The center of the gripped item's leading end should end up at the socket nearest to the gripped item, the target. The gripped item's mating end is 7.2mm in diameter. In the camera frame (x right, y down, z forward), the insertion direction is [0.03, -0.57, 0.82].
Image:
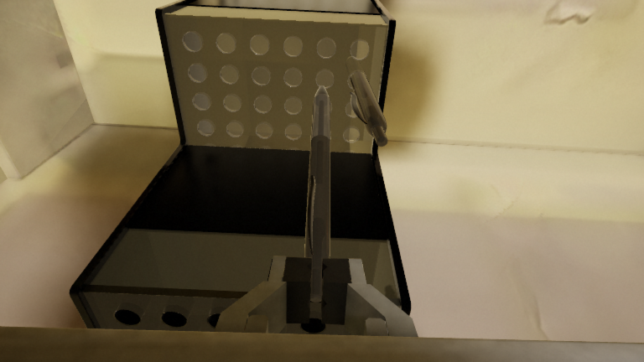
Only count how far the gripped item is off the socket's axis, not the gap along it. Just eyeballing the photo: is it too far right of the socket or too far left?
It's too far left.
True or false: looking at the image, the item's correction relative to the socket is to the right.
True
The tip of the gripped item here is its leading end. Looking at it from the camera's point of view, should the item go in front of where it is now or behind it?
front
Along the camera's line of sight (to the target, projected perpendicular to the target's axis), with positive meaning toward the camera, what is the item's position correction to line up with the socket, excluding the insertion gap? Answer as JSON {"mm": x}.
{"mm": 4.1}
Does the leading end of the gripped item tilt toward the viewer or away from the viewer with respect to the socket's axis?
toward
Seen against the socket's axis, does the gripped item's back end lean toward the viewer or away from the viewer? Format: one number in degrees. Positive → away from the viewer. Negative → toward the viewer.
11.7
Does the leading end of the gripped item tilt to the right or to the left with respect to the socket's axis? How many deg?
1.4° left
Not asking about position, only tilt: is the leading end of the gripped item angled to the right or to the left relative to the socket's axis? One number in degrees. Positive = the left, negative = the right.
1.4
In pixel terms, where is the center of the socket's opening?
(324, 79)
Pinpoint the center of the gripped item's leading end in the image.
(322, 87)
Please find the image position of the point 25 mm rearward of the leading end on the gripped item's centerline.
(321, 110)
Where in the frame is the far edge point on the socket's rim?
(324, 88)
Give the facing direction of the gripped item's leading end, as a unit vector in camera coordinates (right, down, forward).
[0.02, -0.72, 0.69]
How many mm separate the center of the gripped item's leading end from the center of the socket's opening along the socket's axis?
2.6 mm
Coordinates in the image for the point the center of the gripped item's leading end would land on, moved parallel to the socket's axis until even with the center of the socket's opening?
(322, 85)
